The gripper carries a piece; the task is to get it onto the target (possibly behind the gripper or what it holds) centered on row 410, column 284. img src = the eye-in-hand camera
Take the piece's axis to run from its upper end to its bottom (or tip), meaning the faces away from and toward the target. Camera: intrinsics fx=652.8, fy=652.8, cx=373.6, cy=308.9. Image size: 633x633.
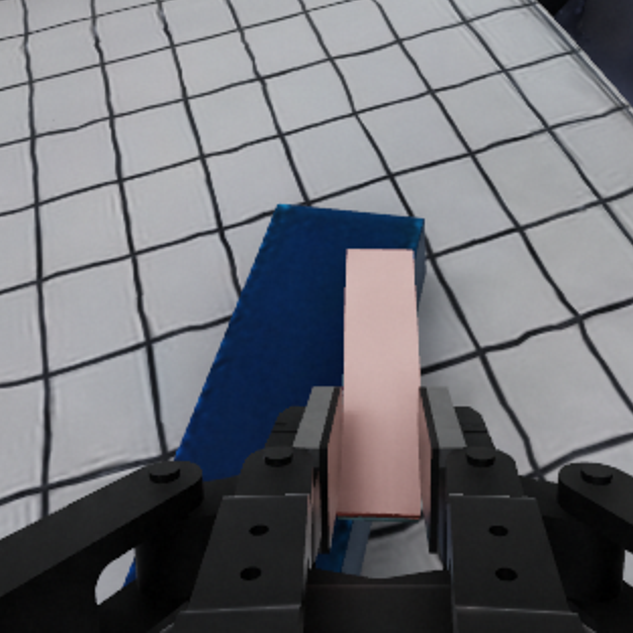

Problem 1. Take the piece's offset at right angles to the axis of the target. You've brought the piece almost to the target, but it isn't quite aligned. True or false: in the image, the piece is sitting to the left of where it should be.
False
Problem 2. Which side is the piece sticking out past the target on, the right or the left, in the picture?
right
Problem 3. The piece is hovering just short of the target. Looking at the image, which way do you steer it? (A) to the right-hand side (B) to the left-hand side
B
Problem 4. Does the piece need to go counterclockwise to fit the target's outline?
No
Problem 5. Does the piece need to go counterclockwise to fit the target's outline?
No
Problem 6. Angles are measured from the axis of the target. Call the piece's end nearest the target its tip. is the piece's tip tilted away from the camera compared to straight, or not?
yes
